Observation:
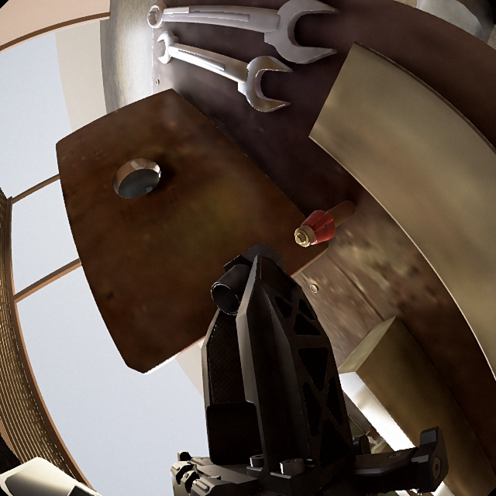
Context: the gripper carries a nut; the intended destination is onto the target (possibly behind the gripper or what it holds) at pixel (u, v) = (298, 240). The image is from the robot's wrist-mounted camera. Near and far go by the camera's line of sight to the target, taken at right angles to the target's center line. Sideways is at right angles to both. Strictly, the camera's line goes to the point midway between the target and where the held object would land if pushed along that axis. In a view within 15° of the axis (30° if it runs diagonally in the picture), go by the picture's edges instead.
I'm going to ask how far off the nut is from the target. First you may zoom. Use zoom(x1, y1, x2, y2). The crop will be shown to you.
zoom(170, 190, 320, 340)
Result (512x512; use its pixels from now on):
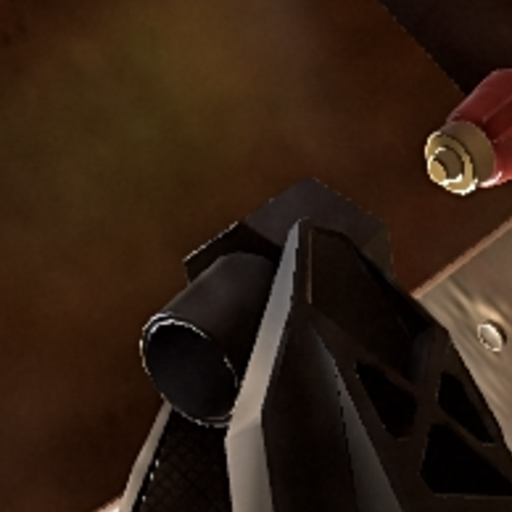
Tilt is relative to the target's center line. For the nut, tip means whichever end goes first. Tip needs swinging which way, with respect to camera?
Toward the camera.
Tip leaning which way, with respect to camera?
Away from the camera.
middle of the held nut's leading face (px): (323, 259)
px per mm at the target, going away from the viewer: 4.1
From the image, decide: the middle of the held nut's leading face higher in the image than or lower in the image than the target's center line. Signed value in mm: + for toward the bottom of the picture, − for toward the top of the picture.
2.0
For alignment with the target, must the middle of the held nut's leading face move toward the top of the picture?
yes
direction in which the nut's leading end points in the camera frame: [0.55, -0.37, 0.75]
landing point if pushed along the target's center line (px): (443, 183)
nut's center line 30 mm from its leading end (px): (189, 373)
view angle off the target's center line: 51°
